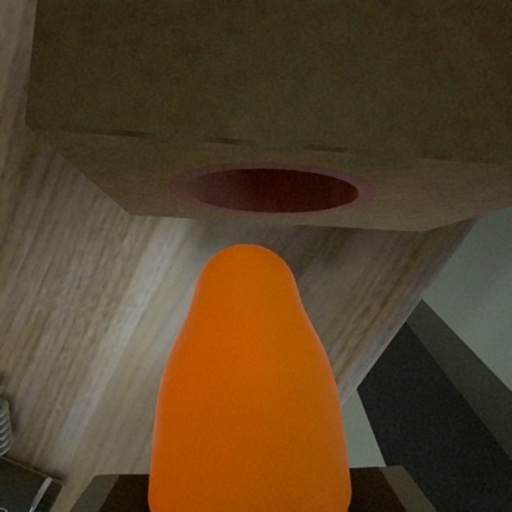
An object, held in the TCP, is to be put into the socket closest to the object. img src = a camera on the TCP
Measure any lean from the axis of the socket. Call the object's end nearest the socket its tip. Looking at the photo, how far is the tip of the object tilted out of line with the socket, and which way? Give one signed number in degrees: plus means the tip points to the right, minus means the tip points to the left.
-4°
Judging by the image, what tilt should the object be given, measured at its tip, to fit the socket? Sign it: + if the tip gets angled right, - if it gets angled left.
4°
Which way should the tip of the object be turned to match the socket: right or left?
Right
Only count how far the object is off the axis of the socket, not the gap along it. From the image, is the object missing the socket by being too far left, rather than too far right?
Yes
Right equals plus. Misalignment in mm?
-5.1 mm
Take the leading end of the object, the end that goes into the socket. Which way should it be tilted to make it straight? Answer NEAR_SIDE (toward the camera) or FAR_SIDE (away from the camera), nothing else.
NEAR_SIDE
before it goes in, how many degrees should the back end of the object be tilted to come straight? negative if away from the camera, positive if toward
-4°
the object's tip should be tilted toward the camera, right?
yes
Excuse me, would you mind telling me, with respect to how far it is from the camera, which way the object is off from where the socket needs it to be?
Too near the camera
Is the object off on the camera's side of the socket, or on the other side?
the camera's side
